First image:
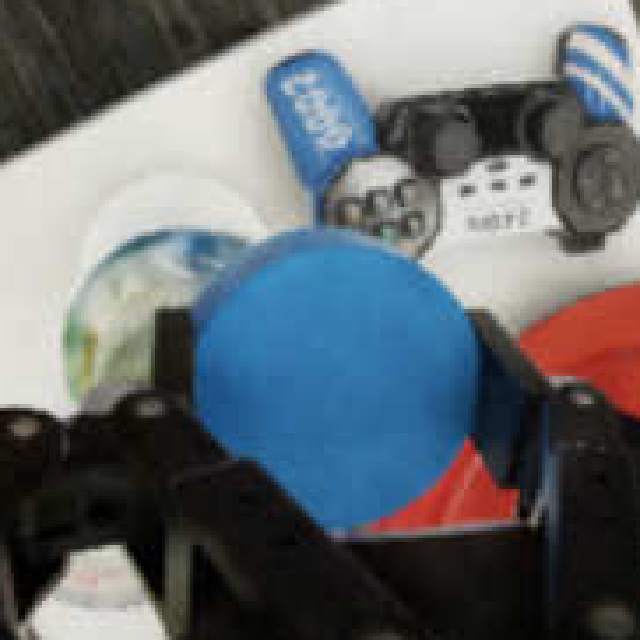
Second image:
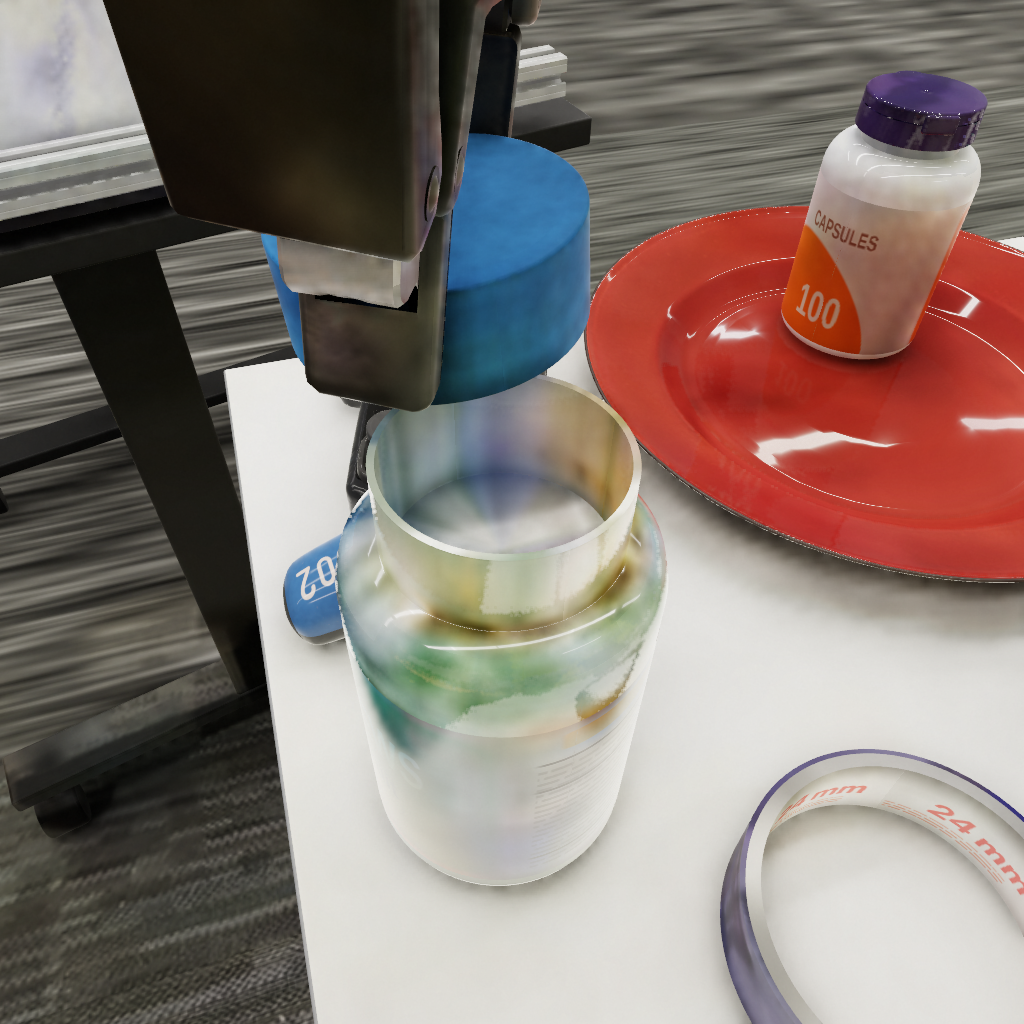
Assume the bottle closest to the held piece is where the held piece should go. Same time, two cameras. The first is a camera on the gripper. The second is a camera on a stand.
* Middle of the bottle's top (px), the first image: [198, 406]
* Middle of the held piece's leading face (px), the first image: [316, 362]
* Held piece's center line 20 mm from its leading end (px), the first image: [336, 394]
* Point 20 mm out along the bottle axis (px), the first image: [204, 447]
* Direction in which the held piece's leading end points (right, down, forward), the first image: [-0.03, -0.16, 0.99]
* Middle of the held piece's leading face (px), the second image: [440, 308]
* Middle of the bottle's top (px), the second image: [503, 455]
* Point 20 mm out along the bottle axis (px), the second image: [505, 370]
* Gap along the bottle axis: 15 mm
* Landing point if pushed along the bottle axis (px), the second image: [443, 367]
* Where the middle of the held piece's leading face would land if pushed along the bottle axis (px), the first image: [304, 338]
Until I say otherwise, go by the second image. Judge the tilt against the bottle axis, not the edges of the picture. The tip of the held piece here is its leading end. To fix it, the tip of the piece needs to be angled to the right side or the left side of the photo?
It needs to be angled to the left side.
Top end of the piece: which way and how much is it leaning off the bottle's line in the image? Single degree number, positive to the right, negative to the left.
-5°
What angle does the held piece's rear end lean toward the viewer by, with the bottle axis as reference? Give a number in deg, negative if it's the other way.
0
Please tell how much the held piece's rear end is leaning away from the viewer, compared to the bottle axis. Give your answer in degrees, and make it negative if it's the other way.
0
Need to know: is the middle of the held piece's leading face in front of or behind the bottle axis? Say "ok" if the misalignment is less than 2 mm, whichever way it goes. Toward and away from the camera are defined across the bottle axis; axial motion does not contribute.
Behind
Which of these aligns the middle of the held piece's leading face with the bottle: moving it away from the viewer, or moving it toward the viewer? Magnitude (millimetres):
Toward, 27 mm
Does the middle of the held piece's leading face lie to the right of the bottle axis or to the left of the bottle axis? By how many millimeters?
Left, 12 mm
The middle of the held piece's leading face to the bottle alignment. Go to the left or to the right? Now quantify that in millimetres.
Right, 12 mm
